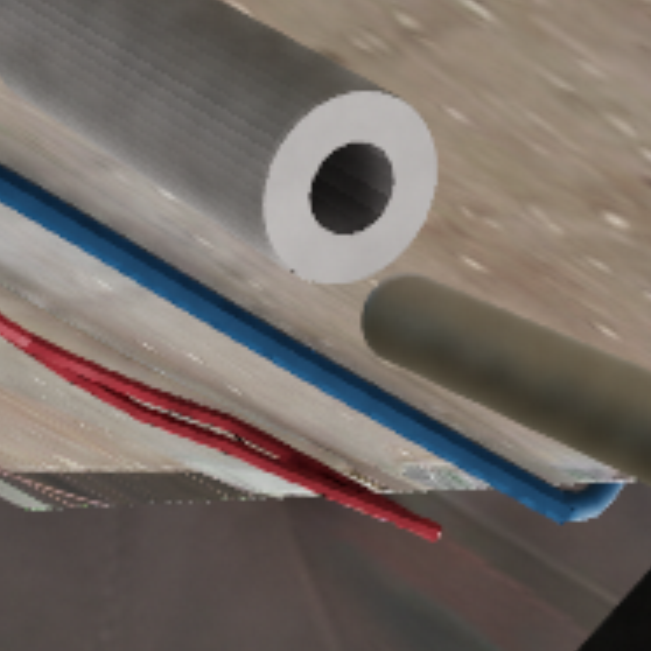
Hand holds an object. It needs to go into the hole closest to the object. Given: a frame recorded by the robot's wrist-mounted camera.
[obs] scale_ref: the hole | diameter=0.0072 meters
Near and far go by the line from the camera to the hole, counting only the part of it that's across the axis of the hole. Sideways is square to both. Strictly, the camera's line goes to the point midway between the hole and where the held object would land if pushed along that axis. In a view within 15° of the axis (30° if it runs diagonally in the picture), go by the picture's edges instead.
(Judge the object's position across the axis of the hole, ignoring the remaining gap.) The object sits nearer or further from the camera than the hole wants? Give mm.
Nearer, 8.2 mm.

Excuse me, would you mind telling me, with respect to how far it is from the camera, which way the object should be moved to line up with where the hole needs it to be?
Farther from the camera

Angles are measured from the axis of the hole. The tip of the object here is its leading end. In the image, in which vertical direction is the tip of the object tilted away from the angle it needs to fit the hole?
Down

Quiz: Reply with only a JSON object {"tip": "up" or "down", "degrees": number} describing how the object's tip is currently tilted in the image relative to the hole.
{"tip": "down", "degrees": 5}

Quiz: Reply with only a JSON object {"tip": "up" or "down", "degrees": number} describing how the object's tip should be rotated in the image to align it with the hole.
{"tip": "up", "degrees": 5}

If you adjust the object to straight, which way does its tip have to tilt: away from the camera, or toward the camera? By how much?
Toward the camera, 10 degrees

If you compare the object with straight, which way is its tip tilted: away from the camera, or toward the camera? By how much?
Away from the camera, 10 degrees

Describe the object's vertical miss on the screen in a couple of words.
Too far down

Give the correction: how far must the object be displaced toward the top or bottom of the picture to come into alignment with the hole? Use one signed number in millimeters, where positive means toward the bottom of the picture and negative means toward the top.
-5.8 mm

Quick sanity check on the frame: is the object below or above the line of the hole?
Below
